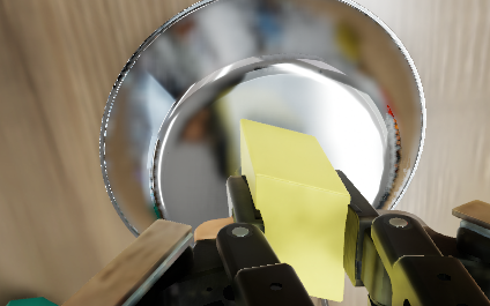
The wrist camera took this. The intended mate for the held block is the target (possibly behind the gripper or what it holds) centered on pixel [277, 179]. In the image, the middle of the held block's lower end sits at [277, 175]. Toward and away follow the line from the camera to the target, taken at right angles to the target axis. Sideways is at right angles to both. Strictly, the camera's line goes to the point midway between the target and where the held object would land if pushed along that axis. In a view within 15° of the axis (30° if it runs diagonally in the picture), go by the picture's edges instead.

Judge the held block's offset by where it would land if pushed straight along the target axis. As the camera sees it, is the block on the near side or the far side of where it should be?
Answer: the near side
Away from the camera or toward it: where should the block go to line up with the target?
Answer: Away from it
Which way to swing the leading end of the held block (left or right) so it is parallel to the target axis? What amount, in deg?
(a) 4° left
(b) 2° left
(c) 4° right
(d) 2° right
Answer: a
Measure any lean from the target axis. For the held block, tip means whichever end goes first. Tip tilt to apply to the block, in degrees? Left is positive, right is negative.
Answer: +4°
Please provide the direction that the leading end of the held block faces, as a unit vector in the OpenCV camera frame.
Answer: [0.01, -0.42, 0.91]
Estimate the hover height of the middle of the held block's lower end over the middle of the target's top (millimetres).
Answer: 3.8 mm
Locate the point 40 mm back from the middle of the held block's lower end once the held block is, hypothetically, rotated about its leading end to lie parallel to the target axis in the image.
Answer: [310, 241]
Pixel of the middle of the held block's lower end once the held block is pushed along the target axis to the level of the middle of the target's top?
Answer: [275, 170]
